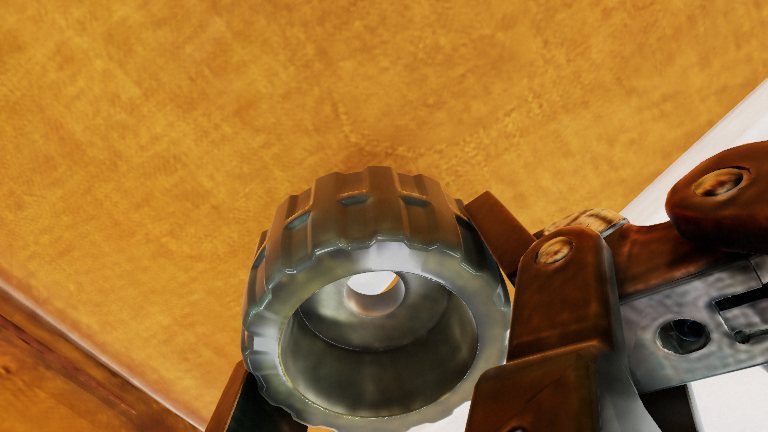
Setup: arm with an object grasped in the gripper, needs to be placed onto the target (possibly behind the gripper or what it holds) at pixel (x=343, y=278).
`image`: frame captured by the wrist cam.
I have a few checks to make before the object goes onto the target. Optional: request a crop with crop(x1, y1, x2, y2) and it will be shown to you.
crop(120, 90, 460, 430)
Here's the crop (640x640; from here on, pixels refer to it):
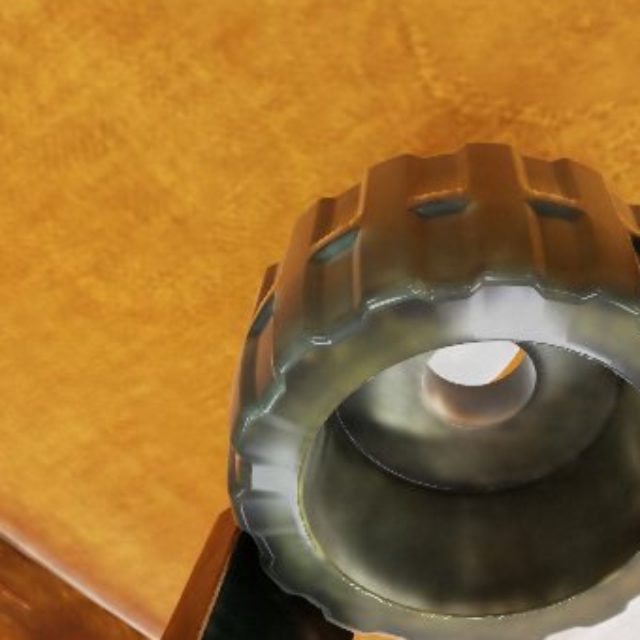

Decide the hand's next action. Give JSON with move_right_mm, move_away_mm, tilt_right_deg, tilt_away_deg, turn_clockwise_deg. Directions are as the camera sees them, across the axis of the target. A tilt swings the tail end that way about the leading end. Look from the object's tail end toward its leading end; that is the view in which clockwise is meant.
{"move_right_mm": -7.7, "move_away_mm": 3.0, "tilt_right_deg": -1, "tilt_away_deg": -1, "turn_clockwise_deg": 0}
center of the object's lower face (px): (474, 338)
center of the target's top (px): (420, 355)
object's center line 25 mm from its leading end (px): (487, 464)
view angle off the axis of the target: 35°
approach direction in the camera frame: [-0.07, -0.46, 0.89]
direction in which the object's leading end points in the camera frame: [-0.08, -0.48, 0.87]

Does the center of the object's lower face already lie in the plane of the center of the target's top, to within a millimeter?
yes
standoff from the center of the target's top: 0.0008 m
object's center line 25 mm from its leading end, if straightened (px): (484, 461)
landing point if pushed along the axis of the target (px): (474, 335)
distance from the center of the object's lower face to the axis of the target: 0.0083 m
